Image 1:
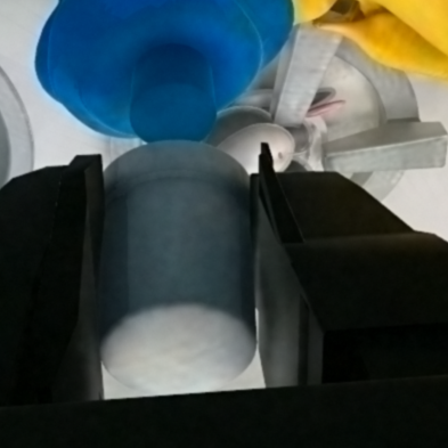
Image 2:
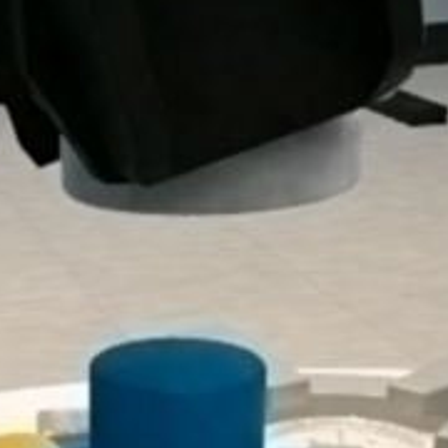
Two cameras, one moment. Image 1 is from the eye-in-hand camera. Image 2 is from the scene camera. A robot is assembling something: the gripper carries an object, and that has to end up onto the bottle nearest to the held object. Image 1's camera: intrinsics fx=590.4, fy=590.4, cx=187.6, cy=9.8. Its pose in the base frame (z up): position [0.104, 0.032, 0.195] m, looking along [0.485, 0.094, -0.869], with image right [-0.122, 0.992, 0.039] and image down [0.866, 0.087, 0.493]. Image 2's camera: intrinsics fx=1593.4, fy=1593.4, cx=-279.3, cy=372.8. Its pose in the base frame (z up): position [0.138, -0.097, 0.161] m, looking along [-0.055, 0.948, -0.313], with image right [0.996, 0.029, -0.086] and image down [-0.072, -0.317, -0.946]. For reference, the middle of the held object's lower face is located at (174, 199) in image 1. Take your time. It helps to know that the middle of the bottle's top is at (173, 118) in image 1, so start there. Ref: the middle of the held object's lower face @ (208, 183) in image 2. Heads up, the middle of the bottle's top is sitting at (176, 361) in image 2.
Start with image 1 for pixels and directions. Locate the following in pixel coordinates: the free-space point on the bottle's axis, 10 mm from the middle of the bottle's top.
(174, 158)
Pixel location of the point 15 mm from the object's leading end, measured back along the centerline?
(176, 286)
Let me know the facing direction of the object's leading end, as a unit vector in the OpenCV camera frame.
[-0.04, -0.48, 0.88]
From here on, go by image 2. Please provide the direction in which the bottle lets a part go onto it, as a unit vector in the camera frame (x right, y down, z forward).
[0.09, 0.95, 0.31]
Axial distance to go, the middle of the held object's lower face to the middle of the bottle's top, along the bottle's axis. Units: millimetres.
16.1 mm
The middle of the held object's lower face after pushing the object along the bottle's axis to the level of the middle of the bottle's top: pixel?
(206, 358)
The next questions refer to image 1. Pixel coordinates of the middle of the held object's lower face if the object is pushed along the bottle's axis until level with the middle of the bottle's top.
(172, 130)
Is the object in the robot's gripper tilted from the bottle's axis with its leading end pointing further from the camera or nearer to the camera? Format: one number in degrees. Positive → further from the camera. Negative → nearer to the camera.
+1
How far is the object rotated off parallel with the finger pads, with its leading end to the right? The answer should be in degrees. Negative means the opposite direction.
+1
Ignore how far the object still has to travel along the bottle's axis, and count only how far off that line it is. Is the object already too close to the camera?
No
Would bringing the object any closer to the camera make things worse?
No
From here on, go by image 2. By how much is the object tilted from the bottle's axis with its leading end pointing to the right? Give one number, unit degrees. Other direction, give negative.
+1
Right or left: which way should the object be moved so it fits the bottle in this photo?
left
